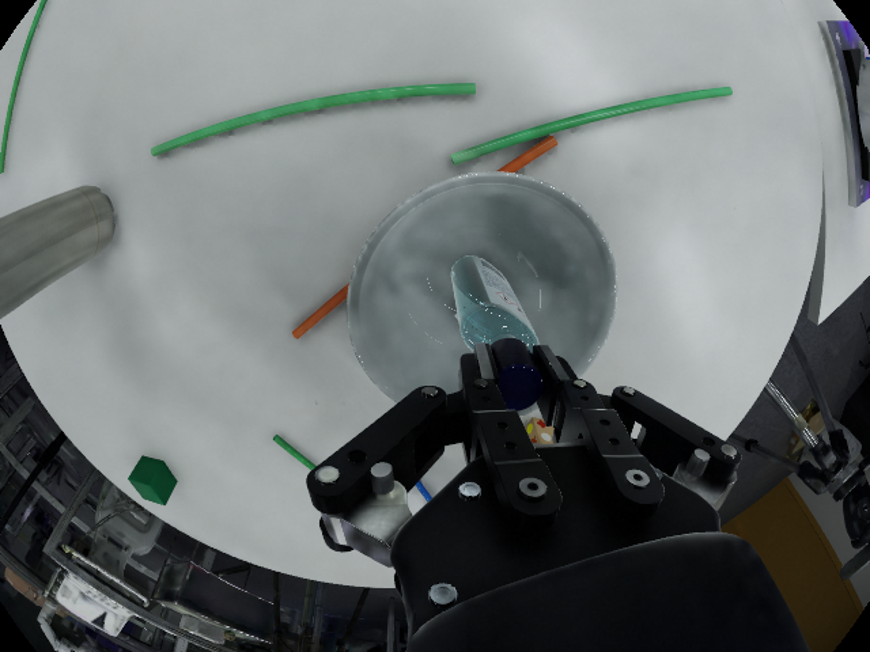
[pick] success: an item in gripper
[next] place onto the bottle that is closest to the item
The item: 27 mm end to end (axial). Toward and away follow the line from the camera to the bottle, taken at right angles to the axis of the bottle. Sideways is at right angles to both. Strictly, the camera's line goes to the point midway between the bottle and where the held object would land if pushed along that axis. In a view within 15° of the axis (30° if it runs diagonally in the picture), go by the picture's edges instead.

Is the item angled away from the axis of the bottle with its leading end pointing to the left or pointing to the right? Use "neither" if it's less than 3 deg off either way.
neither
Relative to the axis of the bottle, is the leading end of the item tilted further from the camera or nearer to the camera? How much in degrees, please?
5 deg further
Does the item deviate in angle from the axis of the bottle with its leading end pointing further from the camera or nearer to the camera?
Further
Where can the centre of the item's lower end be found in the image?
(507, 359)
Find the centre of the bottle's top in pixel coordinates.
(503, 346)
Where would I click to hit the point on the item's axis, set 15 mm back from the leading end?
(512, 375)
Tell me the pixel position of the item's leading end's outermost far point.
(513, 377)
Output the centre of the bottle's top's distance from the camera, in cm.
18.4 cm
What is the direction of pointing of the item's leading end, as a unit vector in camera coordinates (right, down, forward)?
[0.02, -0.42, 0.91]
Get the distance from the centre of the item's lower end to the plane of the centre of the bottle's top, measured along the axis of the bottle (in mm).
11.0
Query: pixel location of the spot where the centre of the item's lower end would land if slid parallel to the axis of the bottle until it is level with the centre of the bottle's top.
(502, 347)
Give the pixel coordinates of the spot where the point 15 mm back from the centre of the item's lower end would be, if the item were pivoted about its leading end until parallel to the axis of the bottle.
(513, 377)
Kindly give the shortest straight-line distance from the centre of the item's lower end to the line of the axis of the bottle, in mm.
0.7
